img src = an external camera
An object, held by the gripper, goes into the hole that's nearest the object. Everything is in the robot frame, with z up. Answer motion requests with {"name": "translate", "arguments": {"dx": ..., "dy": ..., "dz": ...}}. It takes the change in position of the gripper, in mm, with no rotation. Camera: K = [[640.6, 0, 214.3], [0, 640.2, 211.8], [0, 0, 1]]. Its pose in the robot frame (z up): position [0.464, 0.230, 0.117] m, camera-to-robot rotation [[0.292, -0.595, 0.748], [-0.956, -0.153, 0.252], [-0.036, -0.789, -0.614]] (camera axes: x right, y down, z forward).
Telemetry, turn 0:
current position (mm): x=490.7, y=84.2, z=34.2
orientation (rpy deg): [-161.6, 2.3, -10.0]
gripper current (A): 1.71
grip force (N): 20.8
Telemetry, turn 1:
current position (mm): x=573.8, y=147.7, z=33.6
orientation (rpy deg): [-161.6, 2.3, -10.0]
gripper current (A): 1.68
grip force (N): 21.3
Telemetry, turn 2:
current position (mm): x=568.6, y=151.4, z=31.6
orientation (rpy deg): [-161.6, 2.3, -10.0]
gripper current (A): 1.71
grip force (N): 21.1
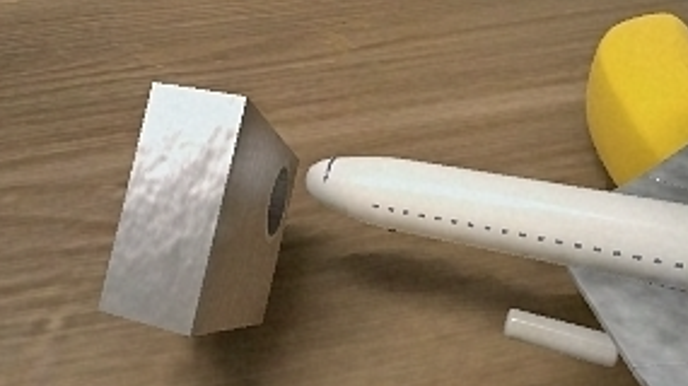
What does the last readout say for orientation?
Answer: [-161.6, 2.3, -10.0]
